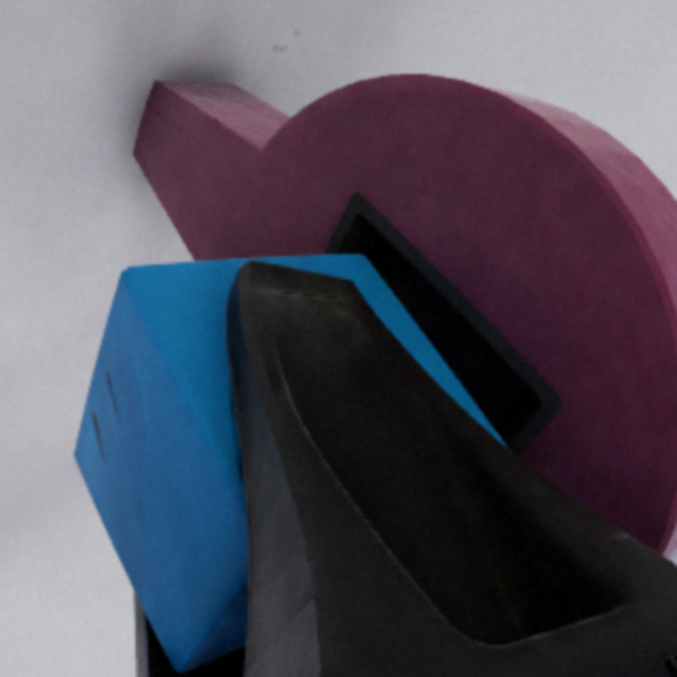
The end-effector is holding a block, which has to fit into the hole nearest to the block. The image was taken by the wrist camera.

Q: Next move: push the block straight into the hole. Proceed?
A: No. Tilt the block's rear end 4° down in the image, pivoting on its leading end. Twist it 4° counterclockwise, as seen from its rear end. Shift the block 5.3 mm up in the image and 2.3 mm towards the camera. Then slide it straight in.
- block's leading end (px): (371, 427)
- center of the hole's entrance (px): (381, 396)
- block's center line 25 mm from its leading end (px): (269, 455)
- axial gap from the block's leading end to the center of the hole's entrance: 3.3 mm
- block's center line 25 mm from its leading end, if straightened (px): (274, 463)
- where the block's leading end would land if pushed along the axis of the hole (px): (382, 423)
